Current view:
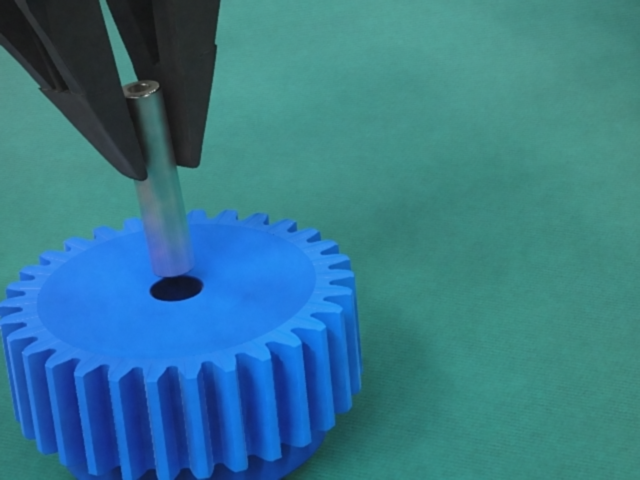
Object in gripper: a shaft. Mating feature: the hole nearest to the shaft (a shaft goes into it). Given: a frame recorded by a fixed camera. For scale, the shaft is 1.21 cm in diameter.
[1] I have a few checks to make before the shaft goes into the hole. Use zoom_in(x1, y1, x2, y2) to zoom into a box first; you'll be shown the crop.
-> zoom_in(50, 110, 280, 340)
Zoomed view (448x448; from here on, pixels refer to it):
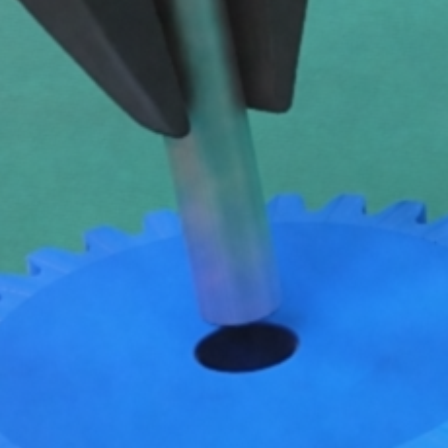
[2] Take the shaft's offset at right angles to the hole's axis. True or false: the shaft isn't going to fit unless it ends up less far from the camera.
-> True
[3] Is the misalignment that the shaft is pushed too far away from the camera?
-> Yes
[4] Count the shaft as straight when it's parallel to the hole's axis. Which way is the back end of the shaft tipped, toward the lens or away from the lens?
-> Away from the lens
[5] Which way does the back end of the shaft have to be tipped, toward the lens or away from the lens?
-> Toward the lens
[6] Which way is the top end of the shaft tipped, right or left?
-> It's tipped left.
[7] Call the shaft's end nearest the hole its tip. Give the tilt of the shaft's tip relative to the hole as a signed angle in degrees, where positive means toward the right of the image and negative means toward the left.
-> +4°
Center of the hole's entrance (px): [246, 347]
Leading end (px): [241, 308]
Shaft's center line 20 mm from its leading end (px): [216, 179]
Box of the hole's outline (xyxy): [197, 323, 295, 371]
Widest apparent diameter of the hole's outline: 98 px
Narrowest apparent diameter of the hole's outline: 46 px
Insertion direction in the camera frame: [0.08, 0.89, 0.46]
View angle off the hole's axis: 62°
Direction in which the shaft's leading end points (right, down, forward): [0.15, 0.90, 0.41]
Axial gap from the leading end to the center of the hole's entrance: 4 mm
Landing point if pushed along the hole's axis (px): [244, 333]
